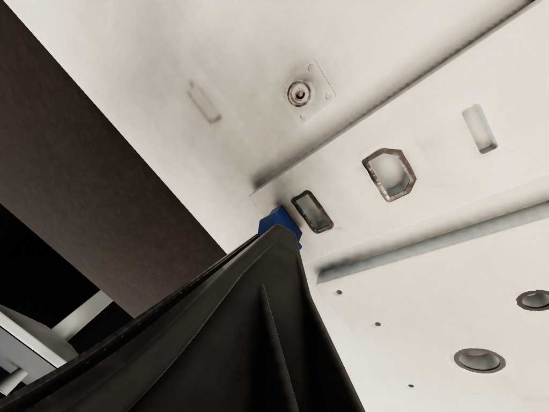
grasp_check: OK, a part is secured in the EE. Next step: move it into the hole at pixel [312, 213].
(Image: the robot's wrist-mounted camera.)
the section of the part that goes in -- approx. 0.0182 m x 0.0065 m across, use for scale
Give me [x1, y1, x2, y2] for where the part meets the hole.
[220, 160, 340, 280]
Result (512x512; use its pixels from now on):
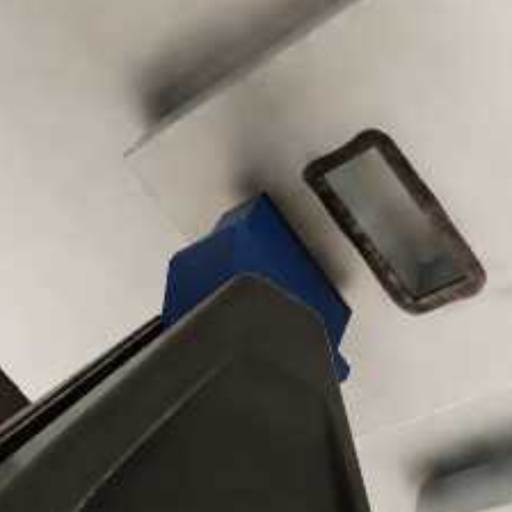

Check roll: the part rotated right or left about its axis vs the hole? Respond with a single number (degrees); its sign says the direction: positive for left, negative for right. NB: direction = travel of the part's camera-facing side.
-1

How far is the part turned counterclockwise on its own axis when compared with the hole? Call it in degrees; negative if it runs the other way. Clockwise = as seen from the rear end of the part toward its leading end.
-1

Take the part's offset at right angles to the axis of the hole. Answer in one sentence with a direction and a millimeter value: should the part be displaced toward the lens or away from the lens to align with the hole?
It should be displaced 8.6 mm toward the lens.

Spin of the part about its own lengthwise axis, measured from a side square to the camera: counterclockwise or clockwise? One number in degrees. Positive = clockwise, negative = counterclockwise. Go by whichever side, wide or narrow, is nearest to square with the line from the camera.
31
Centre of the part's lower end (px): (288, 262)
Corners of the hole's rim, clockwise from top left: (320, 176), (375, 145), (469, 277), (413, 302)
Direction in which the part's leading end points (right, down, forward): [0.32, -0.45, 0.83]
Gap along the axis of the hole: 2.5 mm
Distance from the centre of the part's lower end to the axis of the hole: 13.1 mm
